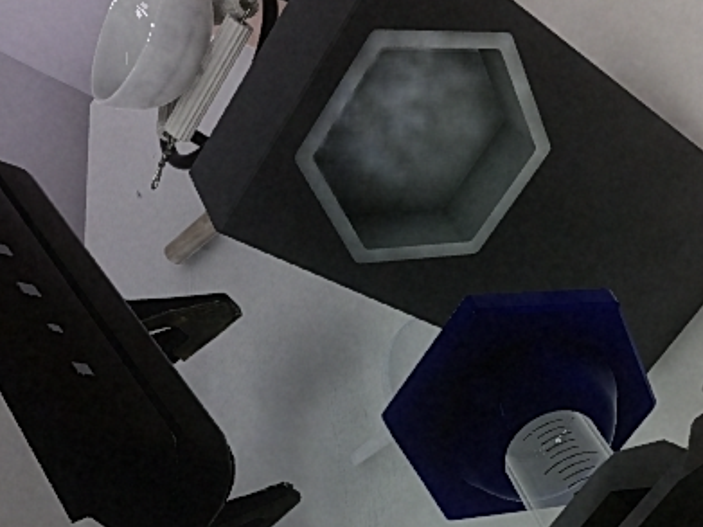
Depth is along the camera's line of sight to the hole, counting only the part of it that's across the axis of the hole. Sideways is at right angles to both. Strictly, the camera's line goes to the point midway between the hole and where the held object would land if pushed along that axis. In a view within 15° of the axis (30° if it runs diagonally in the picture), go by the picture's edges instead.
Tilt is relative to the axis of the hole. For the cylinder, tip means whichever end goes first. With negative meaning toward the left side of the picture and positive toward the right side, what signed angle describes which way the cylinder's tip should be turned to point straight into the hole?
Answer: -2°

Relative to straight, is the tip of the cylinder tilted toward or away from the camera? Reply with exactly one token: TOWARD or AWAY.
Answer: AWAY

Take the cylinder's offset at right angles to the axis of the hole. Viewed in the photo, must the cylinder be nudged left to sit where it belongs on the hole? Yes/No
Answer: No

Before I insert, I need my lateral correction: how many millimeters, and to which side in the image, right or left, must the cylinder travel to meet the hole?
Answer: 19.7 mm, right

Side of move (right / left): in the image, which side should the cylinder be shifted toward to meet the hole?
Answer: Right

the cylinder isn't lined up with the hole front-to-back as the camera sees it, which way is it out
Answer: back, away from the camera
